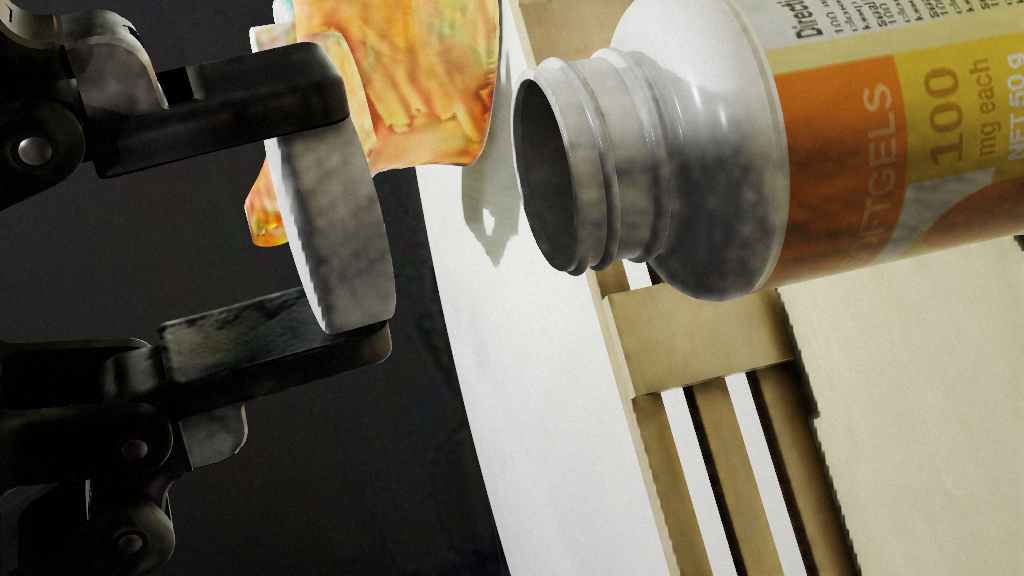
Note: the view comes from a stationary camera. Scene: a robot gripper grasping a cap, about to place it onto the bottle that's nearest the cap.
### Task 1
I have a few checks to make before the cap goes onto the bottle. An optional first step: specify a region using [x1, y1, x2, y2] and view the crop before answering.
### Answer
[180, 0, 680, 500]
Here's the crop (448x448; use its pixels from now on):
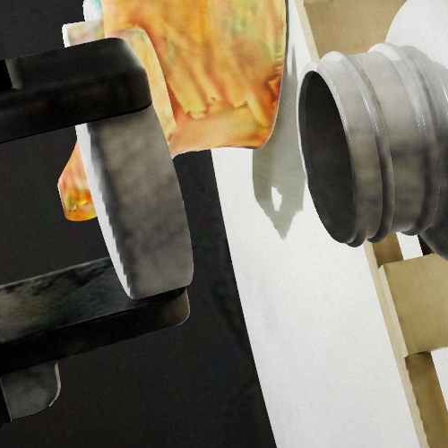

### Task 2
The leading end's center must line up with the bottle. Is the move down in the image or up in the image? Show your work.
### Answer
Leading end at [159, 180], bottle at [323, 154]
Gap along the axis ≈ 31.3 mm
Pushed straight on, it lands at [317, 151]
Its miss has a component of 4.0 px up in the image
Scale that way ≈ 5.22 px/mm
Offset = 4.0 / 5.22 = 0.8 mm
Answer: down

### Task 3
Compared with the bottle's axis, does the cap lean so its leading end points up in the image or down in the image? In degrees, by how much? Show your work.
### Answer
Leading end at [159, 180]
10 mm back along its center line: [107, 194]
If it were straight, that would be at [106, 190]
The difference has a component of 3.7 px down in the image
At about 5.43 px/mm, that's 3.7 / 5.43 = 0.7 mm
Its back end leans asin(0.7 / 10) = 4° that way, so its leading end points up in the image
Answer: 4° up

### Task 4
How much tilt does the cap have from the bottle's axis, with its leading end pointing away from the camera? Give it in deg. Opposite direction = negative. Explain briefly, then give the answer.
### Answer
If it were straight, the cap would be seen about 83° from end-on
It's seen about 81° from end-on
Its back end leans 83 - 81 = 2° towards the camera, so its leading end points away from the camera
Answer: 2

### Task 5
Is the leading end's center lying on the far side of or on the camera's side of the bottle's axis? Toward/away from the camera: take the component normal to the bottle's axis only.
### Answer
far side

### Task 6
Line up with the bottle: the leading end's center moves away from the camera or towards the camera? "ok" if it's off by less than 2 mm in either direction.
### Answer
towards
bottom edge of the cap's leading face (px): [187, 284]
